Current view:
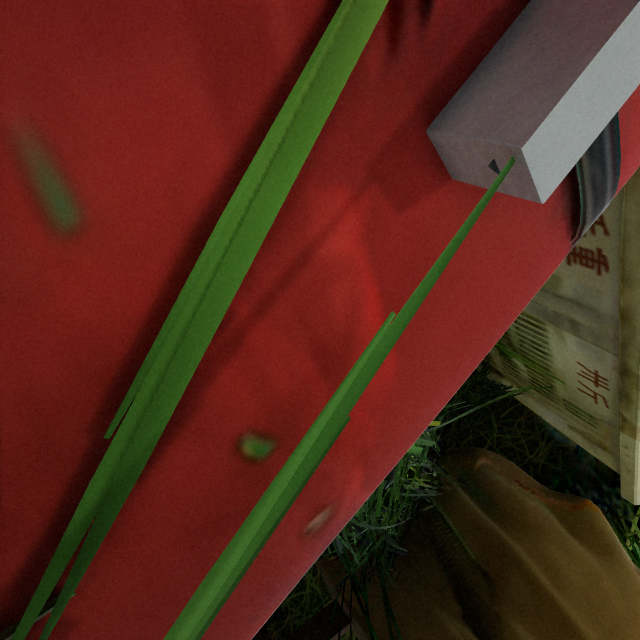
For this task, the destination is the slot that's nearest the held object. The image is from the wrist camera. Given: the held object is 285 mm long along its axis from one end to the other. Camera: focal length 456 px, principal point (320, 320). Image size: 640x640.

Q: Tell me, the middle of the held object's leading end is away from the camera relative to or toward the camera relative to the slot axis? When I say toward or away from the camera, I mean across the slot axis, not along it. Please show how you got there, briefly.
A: Leading end at (513, 158), slot at (493, 167)
Gap along the axis ≈ 0.5 mm
Pushed straight in, it lands at (514, 156)
Its miss has a component of 21.3 px toward the camera
Scale that way ≈ 2.34 px/mm
Offset = 21.3 / 2.34 = 9.1 mm
Answer: Toward
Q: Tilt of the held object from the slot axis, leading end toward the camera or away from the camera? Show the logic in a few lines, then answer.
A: If it were straight, the held object would be seen about 62° from end-on
It's seen about 59° from end-on
Its back end leans 62 - 59 = 3° toward the camera, so its leading end points away from the camera
Answer: Away
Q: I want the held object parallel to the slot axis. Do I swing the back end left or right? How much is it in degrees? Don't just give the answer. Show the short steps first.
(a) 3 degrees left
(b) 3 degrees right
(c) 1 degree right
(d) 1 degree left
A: Leading end at (513, 158)
50 mm back along its center line: (376, 353)
If it were straight, that would be at (364, 344)
The difference has a component of 14.7 px right
At about 4.88 px/mm, that's 14.7 / 4.88 = 3.0 mm
Its back end leans asin(3.0 / 50) = 3° that way, so its leading end points left
Answer: a
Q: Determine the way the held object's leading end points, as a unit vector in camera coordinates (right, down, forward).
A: [0.58, -0.81, 0.06]
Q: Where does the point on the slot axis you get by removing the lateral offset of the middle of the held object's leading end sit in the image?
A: (491, 168)
